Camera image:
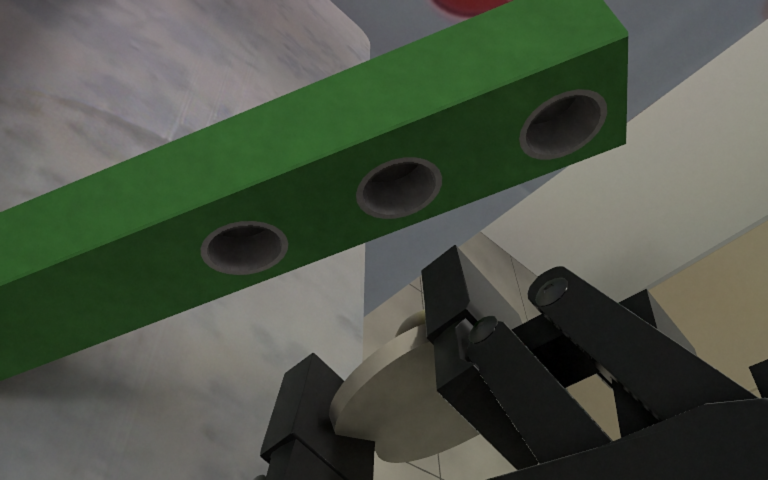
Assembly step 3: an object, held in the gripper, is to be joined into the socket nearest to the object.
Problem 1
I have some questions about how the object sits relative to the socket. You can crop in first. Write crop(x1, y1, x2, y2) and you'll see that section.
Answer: crop(280, 100, 570, 390)
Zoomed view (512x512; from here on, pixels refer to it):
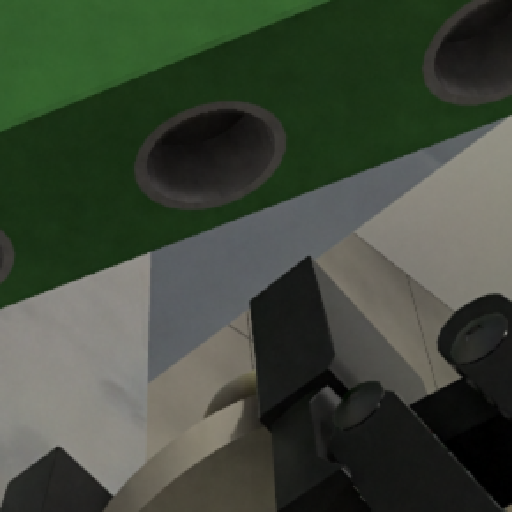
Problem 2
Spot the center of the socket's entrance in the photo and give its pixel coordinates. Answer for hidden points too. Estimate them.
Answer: (211, 158)
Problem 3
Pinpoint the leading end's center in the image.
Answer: (247, 388)
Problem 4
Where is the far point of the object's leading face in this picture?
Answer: (255, 410)
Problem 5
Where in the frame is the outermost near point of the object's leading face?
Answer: (239, 364)
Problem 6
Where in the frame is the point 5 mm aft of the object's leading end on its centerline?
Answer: (266, 427)
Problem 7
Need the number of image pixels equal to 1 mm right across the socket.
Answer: 8.9
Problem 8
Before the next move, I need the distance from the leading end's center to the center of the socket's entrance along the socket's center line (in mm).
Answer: 25.3
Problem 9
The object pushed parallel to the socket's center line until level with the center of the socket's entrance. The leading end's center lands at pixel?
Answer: (192, 207)
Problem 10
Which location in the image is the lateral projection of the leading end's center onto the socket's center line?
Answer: (271, 342)
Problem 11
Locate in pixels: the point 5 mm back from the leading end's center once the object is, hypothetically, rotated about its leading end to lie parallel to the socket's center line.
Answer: (259, 429)
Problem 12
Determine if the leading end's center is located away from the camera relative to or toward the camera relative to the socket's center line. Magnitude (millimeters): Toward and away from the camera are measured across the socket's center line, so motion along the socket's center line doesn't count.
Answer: 7.6 mm away
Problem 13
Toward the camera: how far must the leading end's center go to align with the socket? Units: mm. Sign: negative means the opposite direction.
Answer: 7.6
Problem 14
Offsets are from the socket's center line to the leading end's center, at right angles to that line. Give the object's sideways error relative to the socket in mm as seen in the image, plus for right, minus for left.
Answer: -3.8 mm
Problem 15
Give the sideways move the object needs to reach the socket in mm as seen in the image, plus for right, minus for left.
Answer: +3.8 mm
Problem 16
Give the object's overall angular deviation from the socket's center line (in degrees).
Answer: 8
